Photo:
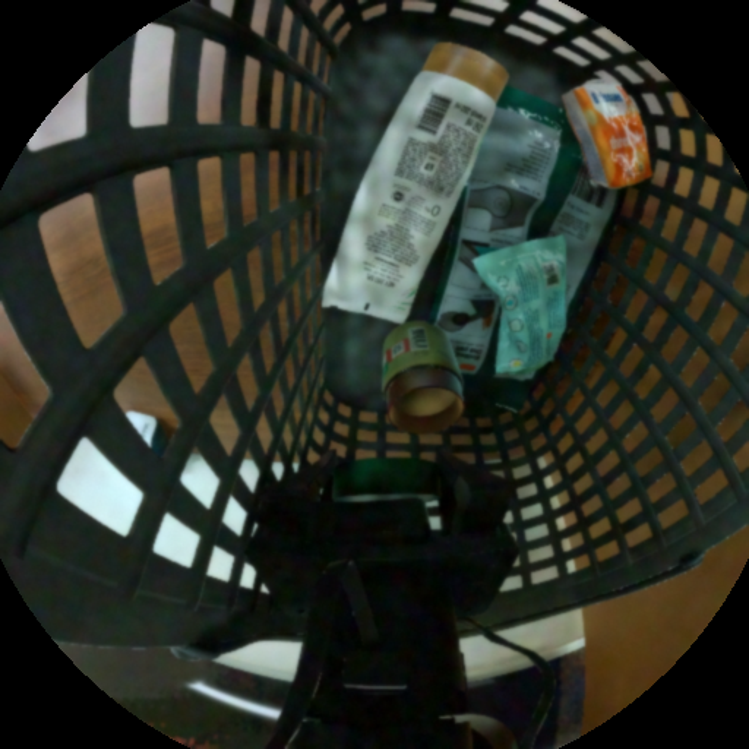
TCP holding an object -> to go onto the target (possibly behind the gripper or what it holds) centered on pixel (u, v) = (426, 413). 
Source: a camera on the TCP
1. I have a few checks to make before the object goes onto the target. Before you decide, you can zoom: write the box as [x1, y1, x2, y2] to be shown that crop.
[270, 240, 550, 520]
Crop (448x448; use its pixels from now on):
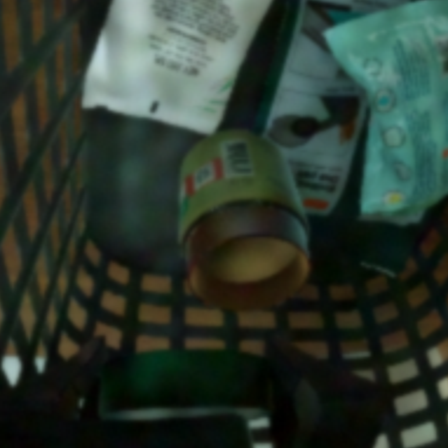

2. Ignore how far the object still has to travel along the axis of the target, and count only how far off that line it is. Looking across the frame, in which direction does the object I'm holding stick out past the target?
To the left.

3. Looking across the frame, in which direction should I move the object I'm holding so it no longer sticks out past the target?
To the right.

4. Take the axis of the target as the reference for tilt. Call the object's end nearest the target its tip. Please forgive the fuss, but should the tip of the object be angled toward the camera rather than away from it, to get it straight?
No

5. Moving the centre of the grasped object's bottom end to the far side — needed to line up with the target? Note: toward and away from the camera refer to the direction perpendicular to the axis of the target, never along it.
Yes
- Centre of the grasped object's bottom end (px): (185, 369)
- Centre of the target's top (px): (250, 277)
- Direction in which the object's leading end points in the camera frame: [-0.01, -0.85, 0.53]
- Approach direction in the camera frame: [0.01, -0.69, 0.72]
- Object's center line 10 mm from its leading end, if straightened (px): (185, 392)
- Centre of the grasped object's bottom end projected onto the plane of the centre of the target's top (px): (183, 274)
